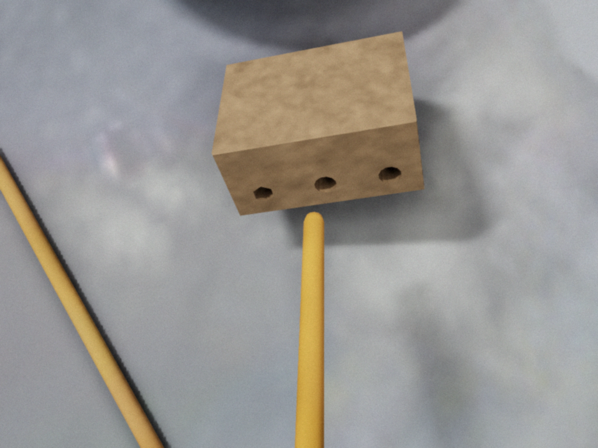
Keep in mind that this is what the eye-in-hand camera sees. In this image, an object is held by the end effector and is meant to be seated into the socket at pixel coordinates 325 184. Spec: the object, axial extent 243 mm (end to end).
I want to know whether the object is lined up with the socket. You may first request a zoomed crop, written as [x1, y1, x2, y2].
[230, 110, 420, 300]
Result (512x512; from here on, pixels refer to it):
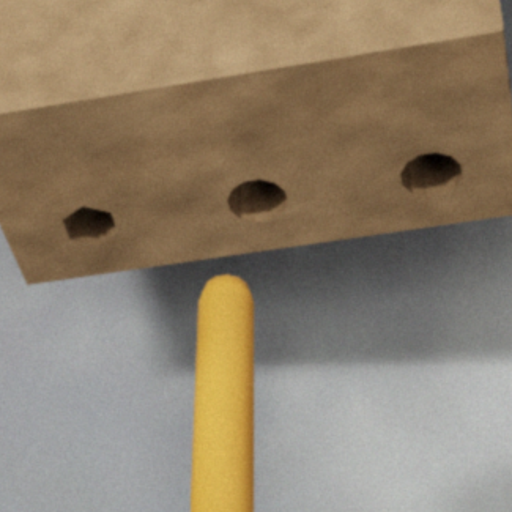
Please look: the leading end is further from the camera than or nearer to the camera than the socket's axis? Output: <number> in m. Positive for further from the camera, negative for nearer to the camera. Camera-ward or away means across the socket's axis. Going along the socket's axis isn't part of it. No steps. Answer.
-0.0088
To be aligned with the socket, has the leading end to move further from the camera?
Yes
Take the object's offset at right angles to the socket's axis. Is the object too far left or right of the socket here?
left
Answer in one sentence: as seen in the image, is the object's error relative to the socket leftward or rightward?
Its error is leftward.
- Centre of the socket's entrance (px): (257, 201)
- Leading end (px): (226, 288)
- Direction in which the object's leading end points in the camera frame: [0.03, -0.77, 0.64]
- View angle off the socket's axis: 45 degrees
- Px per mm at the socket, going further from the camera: 5.3
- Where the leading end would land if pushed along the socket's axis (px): (227, 152)
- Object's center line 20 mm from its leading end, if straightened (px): (225, 423)
